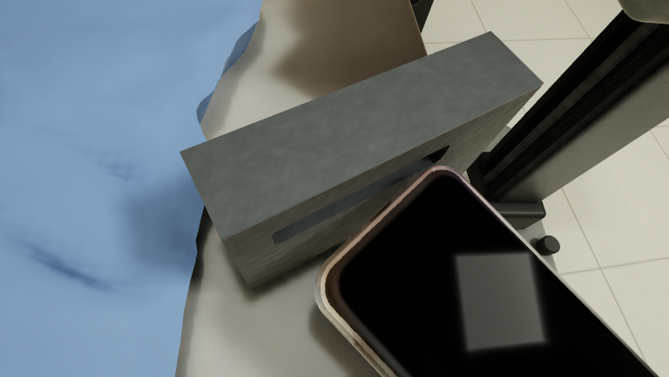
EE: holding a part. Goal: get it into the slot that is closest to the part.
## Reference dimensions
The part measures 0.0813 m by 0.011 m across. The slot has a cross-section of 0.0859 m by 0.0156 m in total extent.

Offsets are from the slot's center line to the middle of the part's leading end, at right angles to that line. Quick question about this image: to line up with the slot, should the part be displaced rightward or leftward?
It should be displaced rightward.
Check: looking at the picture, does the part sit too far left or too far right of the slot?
Too far left
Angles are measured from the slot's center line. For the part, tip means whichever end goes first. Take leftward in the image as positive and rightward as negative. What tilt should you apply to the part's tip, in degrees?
-10°
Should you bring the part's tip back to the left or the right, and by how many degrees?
The right, 10°
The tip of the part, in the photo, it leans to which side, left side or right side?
left
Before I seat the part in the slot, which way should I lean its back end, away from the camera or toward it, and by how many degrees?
Toward the camera, by 12 degrees.
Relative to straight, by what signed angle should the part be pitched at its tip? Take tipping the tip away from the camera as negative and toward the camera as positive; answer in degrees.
-12°
